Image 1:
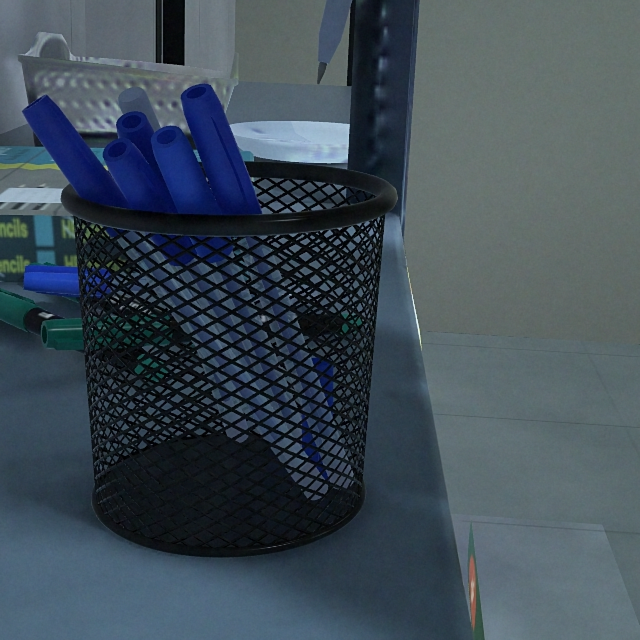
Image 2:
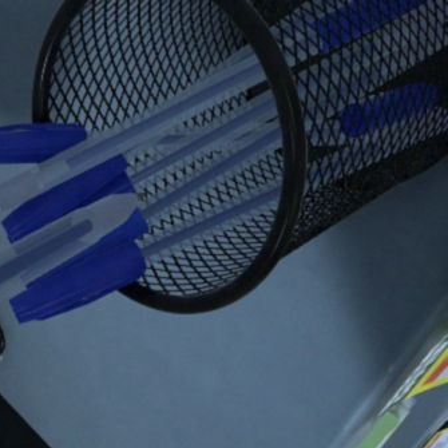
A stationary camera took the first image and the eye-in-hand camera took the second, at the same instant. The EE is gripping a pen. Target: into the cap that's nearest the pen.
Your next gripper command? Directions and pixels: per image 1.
Swing the pen's back end 14° left and 7° to the near side, pivoting on its leading end. Then push it straight in.
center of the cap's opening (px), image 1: [317, 361]
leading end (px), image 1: [318, 84]
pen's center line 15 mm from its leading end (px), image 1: [331, 30]
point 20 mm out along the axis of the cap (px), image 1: [318, 297]
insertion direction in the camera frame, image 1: [-0.01, 0.96, 0.29]
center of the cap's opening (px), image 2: [353, 120]
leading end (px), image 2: [145, 193]
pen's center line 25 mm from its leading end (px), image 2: [86, 226]
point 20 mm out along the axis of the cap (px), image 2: [310, 135]
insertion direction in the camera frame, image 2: [0.77, -0.33, 0.55]
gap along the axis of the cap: 81.3 mm
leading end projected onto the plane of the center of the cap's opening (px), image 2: [350, 120]
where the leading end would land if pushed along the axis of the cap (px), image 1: [315, 362]
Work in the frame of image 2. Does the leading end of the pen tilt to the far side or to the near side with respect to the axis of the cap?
far side
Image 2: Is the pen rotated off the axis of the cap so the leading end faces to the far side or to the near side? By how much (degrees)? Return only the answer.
15° to the far side
